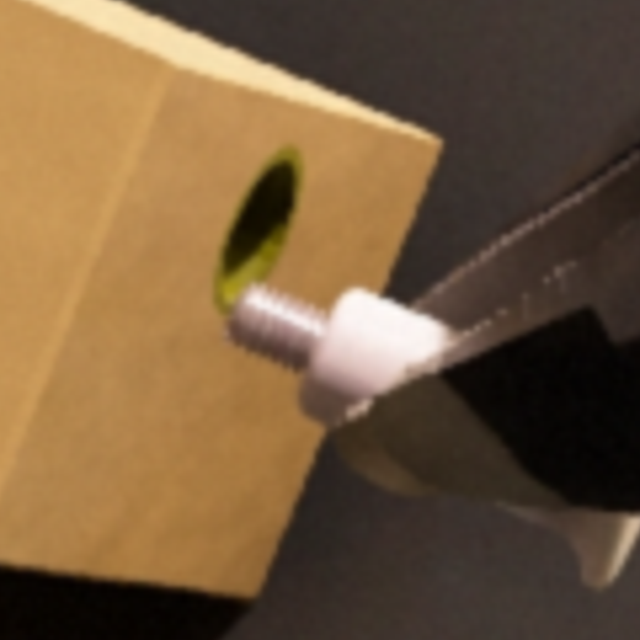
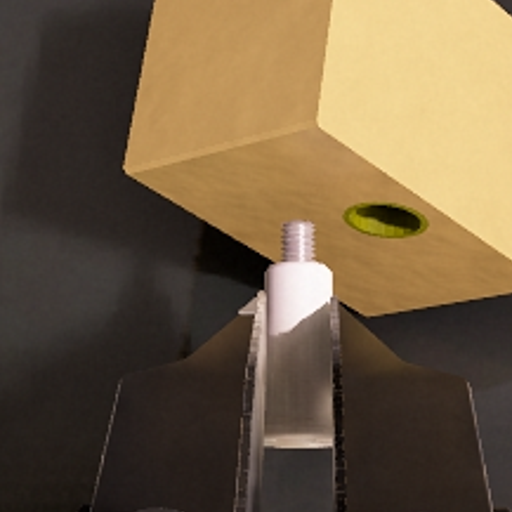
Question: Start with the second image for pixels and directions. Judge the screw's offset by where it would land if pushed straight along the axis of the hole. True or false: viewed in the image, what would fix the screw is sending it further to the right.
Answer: True
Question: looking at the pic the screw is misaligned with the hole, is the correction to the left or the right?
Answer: to the right
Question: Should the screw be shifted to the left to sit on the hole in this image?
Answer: No
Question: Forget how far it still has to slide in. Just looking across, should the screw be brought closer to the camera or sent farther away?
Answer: farther away
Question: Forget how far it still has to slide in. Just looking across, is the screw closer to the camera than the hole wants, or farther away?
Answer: closer
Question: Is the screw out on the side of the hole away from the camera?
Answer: No
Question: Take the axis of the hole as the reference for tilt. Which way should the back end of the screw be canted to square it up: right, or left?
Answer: It should be canted left.
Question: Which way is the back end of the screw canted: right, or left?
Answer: It's canted right.
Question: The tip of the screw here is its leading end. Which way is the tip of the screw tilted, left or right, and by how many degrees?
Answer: Left, 7 degrees
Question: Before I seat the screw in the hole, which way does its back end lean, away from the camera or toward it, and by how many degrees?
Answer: Away from the camera, by 11 degrees.
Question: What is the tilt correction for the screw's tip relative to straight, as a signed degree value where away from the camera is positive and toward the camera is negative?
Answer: +11°
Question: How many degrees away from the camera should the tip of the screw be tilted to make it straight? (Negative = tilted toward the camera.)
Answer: 11°
